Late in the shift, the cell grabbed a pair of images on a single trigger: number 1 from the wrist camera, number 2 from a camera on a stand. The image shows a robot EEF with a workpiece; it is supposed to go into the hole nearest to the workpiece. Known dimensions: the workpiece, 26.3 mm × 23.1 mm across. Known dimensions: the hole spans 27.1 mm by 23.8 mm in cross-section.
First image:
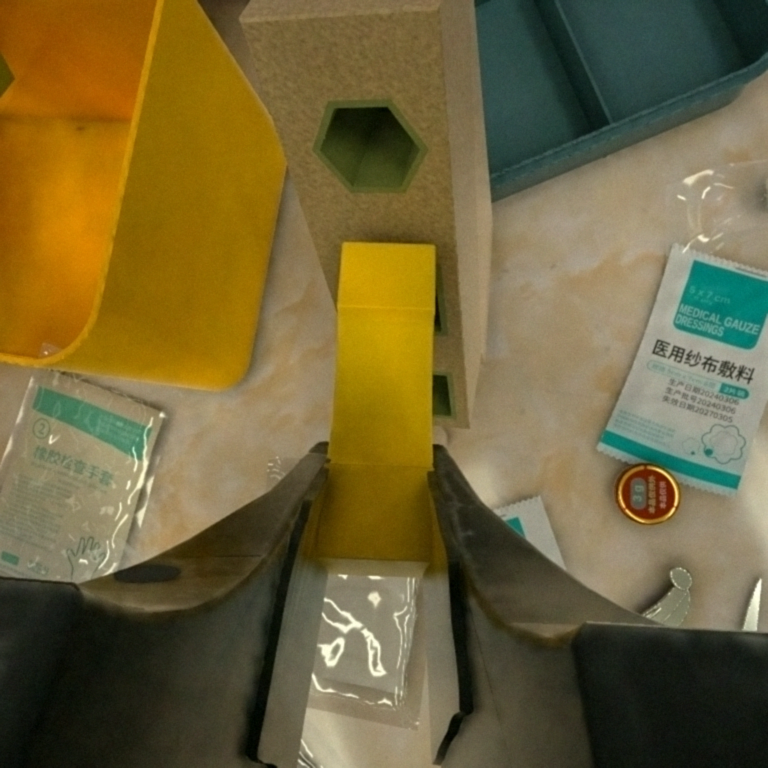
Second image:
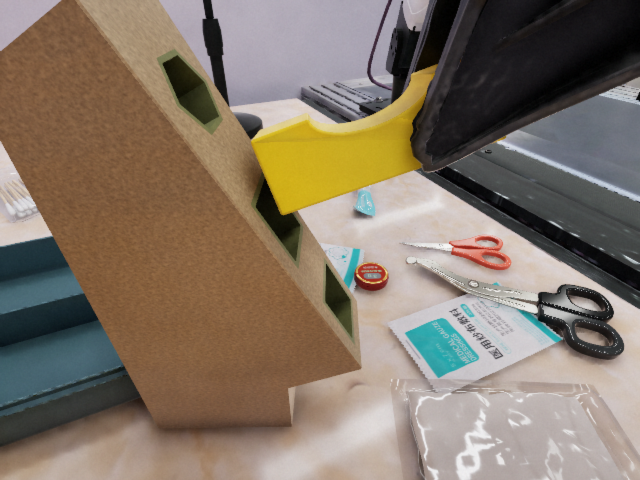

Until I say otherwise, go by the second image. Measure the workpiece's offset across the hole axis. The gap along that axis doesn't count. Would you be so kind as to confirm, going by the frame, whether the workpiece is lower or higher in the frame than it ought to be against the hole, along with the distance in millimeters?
Higher, 16.5 mm
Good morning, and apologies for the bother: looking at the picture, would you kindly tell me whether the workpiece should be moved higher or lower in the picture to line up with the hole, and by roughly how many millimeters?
Lower, by 16.5 mm
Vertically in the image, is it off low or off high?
High
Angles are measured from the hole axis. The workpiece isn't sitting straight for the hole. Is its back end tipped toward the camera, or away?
Away
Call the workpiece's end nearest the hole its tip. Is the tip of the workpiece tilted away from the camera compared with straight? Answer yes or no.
no
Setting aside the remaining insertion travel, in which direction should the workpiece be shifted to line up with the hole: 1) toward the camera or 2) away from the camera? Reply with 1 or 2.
2
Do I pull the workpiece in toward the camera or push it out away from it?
Push it out away from the camera, 6.4 mm.
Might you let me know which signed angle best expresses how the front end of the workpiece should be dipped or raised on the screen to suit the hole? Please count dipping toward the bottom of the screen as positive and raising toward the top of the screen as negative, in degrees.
+5°
